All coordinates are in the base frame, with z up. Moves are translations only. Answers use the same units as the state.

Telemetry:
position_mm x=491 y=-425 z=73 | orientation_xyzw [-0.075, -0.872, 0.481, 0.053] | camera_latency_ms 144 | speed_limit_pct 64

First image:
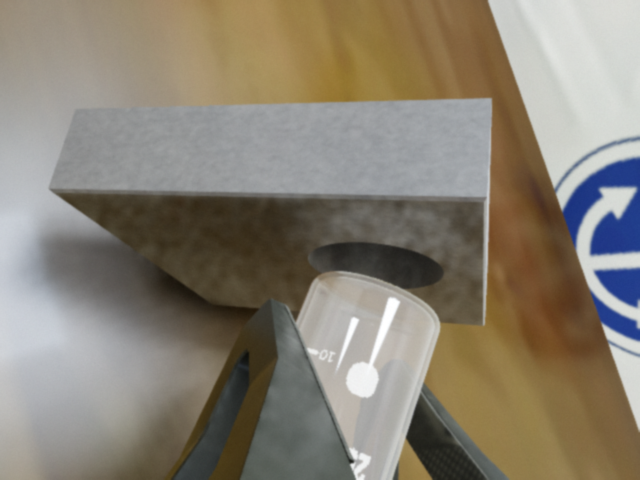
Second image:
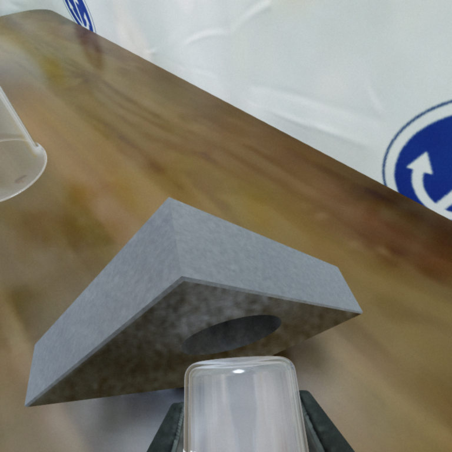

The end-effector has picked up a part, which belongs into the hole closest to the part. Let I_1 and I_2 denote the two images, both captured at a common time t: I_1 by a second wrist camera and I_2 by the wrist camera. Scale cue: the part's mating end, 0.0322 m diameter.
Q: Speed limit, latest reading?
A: 64%
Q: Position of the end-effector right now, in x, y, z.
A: x=491 y=-425 z=73
